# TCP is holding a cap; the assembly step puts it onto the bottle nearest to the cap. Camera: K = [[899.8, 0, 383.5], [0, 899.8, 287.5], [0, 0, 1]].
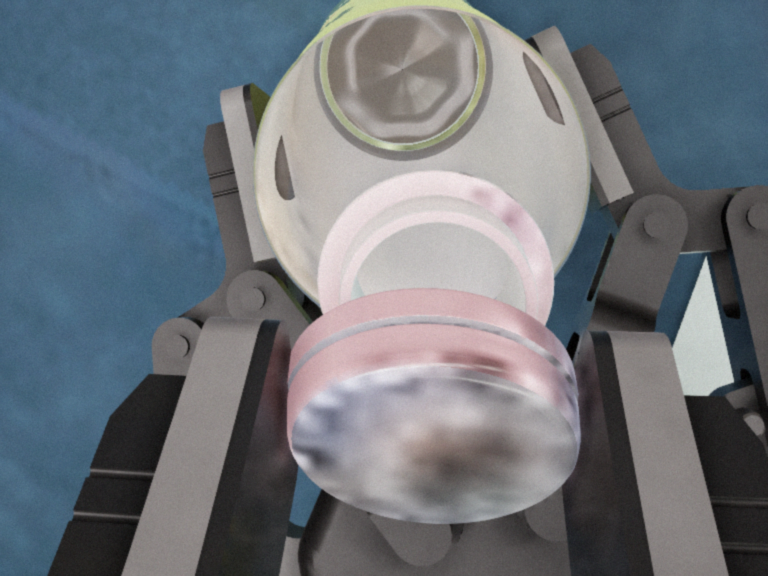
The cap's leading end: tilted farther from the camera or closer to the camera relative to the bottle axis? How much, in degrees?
28.1° closer

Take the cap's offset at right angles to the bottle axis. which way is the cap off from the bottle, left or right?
left

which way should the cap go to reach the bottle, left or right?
right

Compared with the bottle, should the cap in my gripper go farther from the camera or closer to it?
It should go farther from the camera.

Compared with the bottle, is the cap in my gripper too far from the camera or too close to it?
It's too close to the camera.

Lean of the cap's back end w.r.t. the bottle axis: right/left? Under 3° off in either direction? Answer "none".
none

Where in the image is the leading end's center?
[430, 383]

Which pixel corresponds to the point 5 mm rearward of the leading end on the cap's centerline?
[428, 425]

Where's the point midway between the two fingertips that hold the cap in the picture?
[429, 441]

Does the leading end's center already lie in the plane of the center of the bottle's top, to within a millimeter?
no

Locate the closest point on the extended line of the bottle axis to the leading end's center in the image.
[436, 389]

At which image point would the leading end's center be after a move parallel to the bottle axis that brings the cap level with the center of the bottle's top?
[432, 302]
